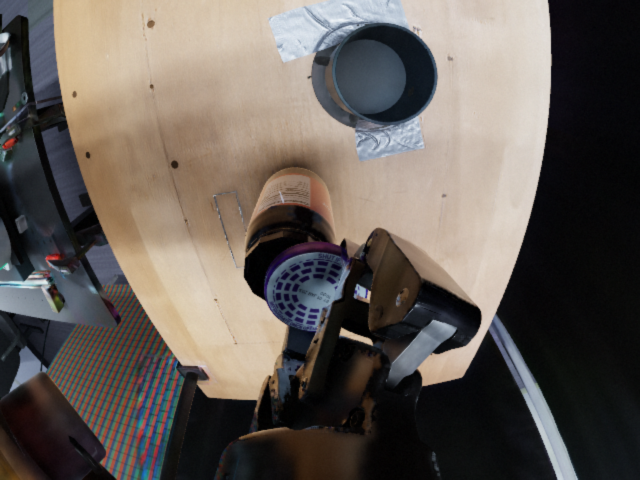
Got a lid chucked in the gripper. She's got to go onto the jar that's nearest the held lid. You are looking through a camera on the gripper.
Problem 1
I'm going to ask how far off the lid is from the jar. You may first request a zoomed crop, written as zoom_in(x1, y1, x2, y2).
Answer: zoom_in(200, 140, 420, 360)
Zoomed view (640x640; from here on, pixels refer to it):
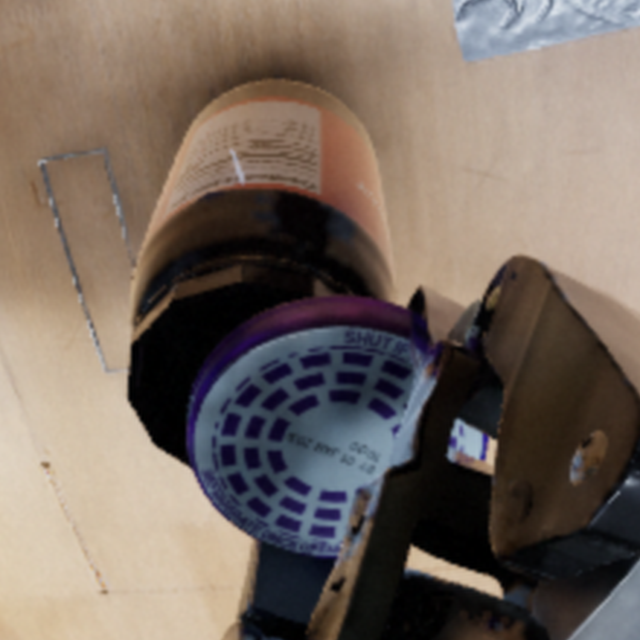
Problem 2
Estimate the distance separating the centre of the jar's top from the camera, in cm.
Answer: 18.5 cm
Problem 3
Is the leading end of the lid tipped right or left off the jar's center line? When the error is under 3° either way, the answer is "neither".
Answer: neither
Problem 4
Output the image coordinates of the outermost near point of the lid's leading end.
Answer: x=347, y=293
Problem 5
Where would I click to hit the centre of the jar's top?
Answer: x=254, y=395
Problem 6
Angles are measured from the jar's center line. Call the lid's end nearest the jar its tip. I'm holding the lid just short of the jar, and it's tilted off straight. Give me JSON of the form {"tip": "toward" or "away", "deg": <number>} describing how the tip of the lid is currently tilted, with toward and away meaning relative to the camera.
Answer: {"tip": "away", "deg": 6}
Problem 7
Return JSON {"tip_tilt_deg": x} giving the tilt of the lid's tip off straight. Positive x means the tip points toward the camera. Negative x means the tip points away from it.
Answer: {"tip_tilt_deg": -6}
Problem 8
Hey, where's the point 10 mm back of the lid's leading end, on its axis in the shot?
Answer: x=338, y=454
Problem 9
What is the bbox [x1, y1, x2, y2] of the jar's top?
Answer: [126, 282, 387, 487]
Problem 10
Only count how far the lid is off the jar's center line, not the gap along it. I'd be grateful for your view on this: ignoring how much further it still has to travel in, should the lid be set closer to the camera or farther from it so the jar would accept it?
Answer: closer
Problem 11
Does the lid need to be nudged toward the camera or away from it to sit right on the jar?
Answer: Toward it
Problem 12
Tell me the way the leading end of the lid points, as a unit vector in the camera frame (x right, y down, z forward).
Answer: [-0.04, -0.44, 0.90]
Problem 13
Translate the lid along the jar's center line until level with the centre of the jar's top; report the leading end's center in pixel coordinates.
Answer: x=337, y=408
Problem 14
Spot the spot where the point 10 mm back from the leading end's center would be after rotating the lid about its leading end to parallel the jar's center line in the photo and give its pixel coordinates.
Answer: x=338, y=458
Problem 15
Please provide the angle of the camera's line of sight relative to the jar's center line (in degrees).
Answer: 40°
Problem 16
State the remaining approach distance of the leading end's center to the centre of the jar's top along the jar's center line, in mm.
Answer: 6.6 mm
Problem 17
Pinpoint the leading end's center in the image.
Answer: x=337, y=427
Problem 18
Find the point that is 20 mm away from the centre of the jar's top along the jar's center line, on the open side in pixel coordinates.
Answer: x=248, y=456
